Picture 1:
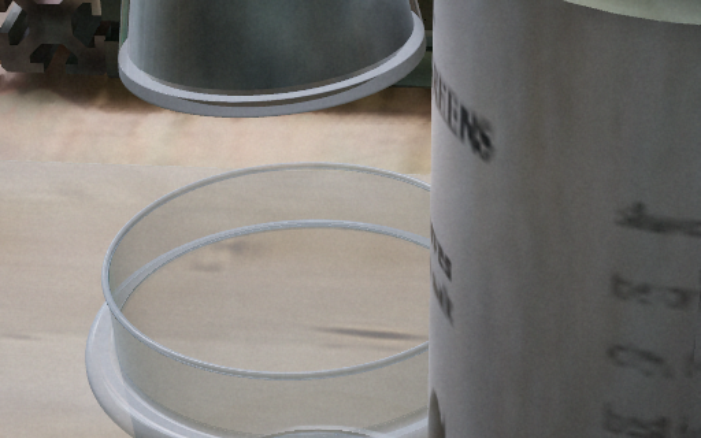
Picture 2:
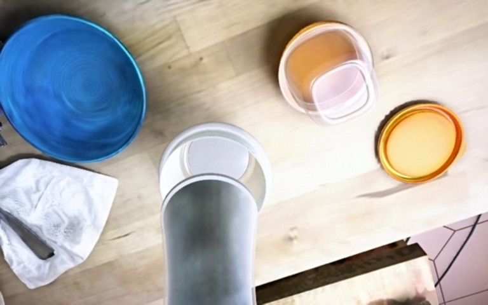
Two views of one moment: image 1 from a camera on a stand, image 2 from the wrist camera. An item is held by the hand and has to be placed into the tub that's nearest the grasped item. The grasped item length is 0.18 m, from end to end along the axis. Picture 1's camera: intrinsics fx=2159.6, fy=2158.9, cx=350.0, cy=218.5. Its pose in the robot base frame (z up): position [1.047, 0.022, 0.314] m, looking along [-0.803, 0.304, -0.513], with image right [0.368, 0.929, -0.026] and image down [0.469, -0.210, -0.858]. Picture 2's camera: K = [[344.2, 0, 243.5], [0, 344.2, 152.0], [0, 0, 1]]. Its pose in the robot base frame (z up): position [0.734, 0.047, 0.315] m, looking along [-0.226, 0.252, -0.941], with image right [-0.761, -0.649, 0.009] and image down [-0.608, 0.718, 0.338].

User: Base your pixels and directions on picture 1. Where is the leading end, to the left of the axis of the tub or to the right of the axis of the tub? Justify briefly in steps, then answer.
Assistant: Leading end at (273, 57), tub at (300, 260)
Gap along the axis ≈ 50.5 mm
Pushed straight in, it lands at (283, 269)
Its miss has a component of 17.6 px left
Scale that way ≈ 4.67 px/mm
Offset = 17.6 / 4.67 = 3.8 mm
Answer: Left

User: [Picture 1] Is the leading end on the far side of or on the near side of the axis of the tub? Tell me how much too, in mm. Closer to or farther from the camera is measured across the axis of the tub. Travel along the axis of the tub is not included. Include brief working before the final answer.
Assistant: Picture 1: leading end at (273, 57), tub at (300, 260)
Picture 2: leading end at (209, 215), tub at (213, 188)
Let g be the gap along the axis, d the offset away from picture 1's camera, and s the offset to the right in picture 1
s ≈ -3.8 mm
In picture 1 it looks 41.2 mm out along the axis: 0.85 g + 0.53 d = 41.2
In picture 2 it looks 0.8 mm across the axis (right is positive): 0.66 d - 0.75 s = 0.8
Solving: g = 50.4 mm, d = -3.1 mm
Answer: Near side, 3.1 mm

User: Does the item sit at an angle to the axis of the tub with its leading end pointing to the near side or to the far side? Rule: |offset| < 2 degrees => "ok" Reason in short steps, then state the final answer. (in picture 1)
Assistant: If it were straight, the item would be seen about 63° from end-on
It's seen about 68° from end-on
Its tail end leans 68 - 63 = 5° to the far side, so its leading end points to the near side
Answer: Near side

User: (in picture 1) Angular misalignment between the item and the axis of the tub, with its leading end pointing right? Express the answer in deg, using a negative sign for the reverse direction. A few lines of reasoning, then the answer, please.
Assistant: Leading end at (273, 57)
10 mm back along its center line: (268, 11)
If it were straight, that would be at (270, 12)
The difference has a component of 2.5 px left
At about 5.01 px/mm, that's 2.5 / 5.01 = 0.5 mm
Its tail end leans asin(0.5 / 10) = 3° that way, so its leading end points right
Answer: 3
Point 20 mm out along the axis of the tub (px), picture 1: (297, 179)
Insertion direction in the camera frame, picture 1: [0.03, 0.86, 0.51]
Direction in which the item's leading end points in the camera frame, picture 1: [0.08, 0.90, 0.44]
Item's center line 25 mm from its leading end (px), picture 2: (210, 239)
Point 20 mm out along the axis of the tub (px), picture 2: (211, 200)
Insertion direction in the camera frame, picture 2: [-0.01, -0.34, 0.94]
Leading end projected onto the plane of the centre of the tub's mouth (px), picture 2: (215, 182)
